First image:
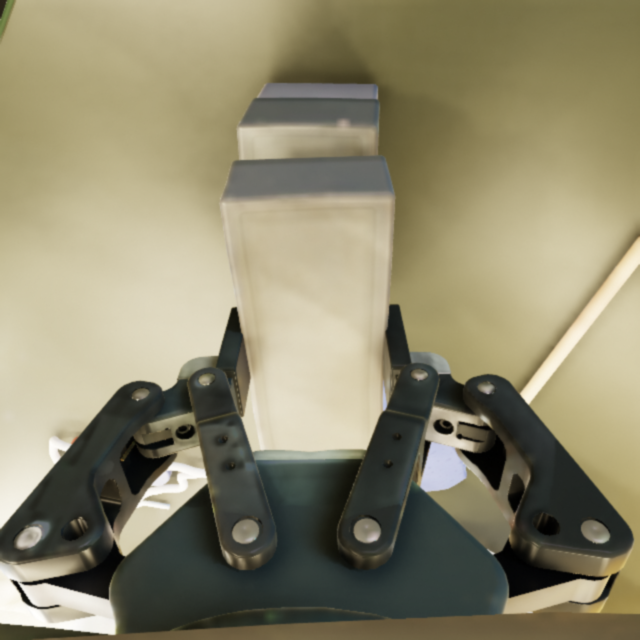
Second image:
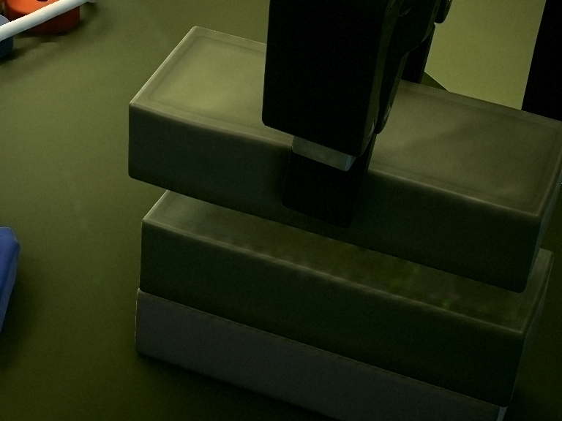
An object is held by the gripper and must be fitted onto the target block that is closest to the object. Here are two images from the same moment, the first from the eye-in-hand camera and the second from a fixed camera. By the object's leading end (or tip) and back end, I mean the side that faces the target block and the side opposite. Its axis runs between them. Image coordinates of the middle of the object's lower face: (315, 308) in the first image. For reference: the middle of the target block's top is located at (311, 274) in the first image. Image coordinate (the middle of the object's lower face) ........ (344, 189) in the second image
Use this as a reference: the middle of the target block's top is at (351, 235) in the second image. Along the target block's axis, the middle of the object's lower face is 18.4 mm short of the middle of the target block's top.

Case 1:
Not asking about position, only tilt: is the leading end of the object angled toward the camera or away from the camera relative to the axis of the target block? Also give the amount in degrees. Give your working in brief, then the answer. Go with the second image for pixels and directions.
If it were straight, the object would be seen about 58° from end-on
It's seen about 52° from end-on
Its back end leans 58 - 52 = 6° toward the camera, so its leading end points away from the camera
So: away, 6°
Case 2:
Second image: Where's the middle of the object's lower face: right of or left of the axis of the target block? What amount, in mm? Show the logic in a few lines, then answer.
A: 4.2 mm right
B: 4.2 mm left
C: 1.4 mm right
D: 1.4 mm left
Leading end at (344, 189), target block at (351, 235)
Gap along the axis ≈ 18.4 mm
Pushed straight on, it lands at (337, 238)
Its miss has a component of 13.2 px left
Scale that way ≈ 3.12 px/mm
Offset = 13.2 / 3.12 = 4.2 mm
So: B
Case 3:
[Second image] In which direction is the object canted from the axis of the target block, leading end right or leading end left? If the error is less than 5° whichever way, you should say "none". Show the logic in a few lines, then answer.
Leading end at (344, 189)
10 mm back along its center line: (347, 164)
If it were straight, that would be at (348, 162)
The difference has a component of 0.6 px left
At about 3.25 px/mm, that's 0.6 / 3.25 = 0.2 mm
Its back end leans asin(0.2 / 10) = 1° that way, so its leading end points right
So: none
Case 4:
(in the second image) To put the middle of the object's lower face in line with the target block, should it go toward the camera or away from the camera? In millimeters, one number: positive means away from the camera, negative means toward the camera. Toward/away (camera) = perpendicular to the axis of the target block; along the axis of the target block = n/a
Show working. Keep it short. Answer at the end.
The second image: leading end at (344, 189), target block at (351, 235)
The first image: leading end at (315, 308), target block at (311, 274)
Let g be the gap along the axis, d the offset away from the second image's camera, and s the offset to the right in the second image
s ≈ -4.2 mm
In the second image it looks 13.7 mm out along the axis: 0.83 g + 0.56 d = 13.7
In the first image it looks 4.3 mm across the axis (right is positive): -0.9 d - 0.43 s = 4.3
Solving: g = 18.4 mm, d = -2.8 mm
So: 2.8
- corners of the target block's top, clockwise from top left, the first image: (232, 123), (378, 125), (367, 381), (265, 376)
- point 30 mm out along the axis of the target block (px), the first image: (302, 320)
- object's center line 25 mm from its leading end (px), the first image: (315, 351)
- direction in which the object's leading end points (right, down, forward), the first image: [-0.01, -0.63, 0.77]
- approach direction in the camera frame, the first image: [0.11, -0.64, 0.76]
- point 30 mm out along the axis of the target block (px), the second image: (363, 155)
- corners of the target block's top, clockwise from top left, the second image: (203, 149), (558, 249), (525, 337), (139, 220)
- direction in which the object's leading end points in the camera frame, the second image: [-0.06, 0.77, 0.64]
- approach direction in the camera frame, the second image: [-0.10, 0.83, 0.55]
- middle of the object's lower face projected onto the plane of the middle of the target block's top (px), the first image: (320, 281)
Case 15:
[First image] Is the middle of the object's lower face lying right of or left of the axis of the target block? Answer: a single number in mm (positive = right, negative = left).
4.3
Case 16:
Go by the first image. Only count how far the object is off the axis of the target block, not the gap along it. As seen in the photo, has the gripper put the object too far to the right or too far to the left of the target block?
It has put it too far to the right.
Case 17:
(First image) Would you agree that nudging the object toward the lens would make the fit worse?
No
